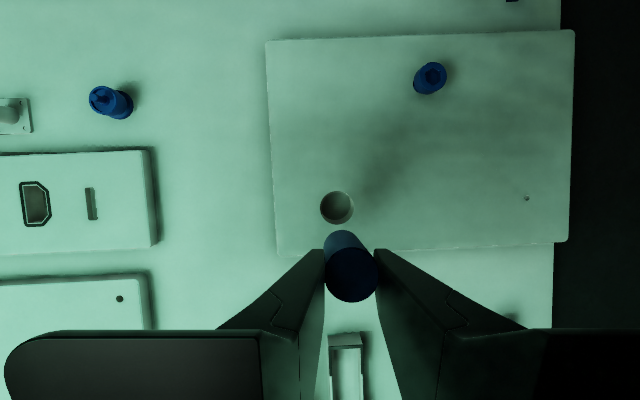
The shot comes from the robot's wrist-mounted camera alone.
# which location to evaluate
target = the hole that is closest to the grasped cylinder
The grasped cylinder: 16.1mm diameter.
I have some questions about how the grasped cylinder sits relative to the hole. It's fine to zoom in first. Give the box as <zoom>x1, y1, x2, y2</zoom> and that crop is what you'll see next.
<zoom>230, 160, 400, 330</zoom>
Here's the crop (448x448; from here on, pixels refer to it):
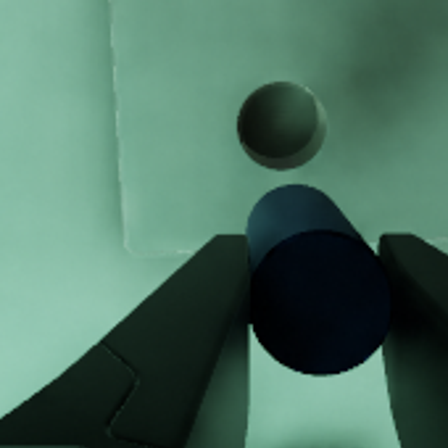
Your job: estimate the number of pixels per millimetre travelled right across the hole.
5.3
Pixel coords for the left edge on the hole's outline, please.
(237,126)
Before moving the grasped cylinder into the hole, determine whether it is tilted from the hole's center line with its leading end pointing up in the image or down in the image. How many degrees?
down, 5°
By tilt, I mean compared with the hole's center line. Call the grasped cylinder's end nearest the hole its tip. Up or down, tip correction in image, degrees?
Up 5°
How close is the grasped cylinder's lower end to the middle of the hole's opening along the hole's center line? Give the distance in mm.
Can't tell exactly from nearly end-on: roughly 13 to 31 mm. A side view would help.
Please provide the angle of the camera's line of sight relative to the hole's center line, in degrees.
9°
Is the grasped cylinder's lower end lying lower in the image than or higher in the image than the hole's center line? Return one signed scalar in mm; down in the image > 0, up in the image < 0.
+14
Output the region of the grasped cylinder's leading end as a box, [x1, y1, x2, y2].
[246, 183, 344, 281]
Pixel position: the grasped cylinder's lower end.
(295,232)
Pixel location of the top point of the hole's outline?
(282,81)
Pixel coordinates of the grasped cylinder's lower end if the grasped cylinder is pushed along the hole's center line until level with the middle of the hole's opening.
(282,200)
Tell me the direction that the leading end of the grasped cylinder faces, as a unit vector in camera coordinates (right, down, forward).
[0.01, -0.02, 1.00]
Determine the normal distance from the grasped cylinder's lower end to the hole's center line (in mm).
14 mm
